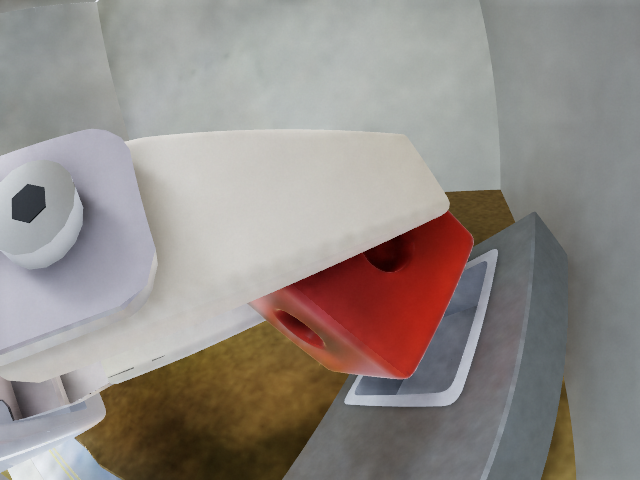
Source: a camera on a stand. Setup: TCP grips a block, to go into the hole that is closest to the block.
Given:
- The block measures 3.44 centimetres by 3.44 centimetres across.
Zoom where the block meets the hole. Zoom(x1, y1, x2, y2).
zoom(290, 130, 640, 480)
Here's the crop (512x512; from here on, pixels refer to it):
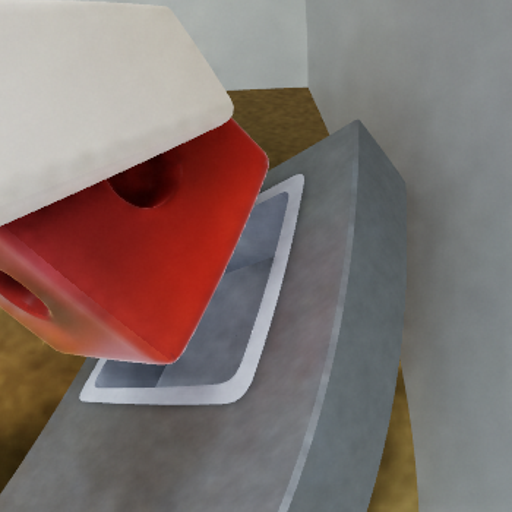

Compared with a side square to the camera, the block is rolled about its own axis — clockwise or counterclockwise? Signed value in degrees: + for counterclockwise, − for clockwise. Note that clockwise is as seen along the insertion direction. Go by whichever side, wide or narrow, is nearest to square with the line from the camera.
28

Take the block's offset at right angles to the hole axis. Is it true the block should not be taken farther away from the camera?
No

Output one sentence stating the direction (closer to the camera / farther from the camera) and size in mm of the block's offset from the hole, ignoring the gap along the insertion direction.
The block is 11.2 mm closer to the camera.

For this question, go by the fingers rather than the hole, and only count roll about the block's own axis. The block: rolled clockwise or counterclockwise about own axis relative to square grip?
Clockwise

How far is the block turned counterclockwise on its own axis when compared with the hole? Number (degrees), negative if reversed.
-8

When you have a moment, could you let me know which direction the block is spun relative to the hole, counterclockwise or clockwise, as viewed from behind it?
Clockwise
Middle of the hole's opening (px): [190, 297]
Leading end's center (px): [164, 270]
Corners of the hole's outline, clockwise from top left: [164, 248], [291, 187], [233, 382], [90, 388]
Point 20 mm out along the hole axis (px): [112, 231]
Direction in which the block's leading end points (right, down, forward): [0.75, 0.66, 0.05]
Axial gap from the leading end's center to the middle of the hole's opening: 12.5 mm
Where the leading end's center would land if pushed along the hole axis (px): [216, 314]
